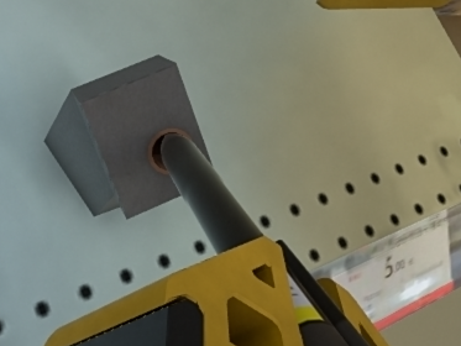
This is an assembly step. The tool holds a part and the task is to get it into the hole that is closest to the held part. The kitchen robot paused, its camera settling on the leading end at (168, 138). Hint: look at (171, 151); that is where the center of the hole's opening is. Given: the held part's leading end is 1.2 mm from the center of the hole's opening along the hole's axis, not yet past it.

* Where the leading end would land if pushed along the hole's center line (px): (167, 137)
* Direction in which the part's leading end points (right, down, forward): [-0.21, -0.25, 0.95]
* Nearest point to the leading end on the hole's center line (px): (172, 152)
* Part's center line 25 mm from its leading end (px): (184, 161)
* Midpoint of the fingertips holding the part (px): (286, 264)
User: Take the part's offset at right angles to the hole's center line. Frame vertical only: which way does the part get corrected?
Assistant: Toward the bottom
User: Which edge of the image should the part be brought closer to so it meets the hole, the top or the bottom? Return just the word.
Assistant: bottom
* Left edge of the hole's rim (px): (151, 152)
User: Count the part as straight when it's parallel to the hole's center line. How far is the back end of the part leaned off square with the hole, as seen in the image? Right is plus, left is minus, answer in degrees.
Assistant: -3°
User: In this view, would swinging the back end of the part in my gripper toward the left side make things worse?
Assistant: Yes
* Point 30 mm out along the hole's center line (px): (196, 177)
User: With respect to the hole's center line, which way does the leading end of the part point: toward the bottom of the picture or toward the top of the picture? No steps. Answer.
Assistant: Up
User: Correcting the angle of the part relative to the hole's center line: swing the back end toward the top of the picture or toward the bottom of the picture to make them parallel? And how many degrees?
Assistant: 3° up
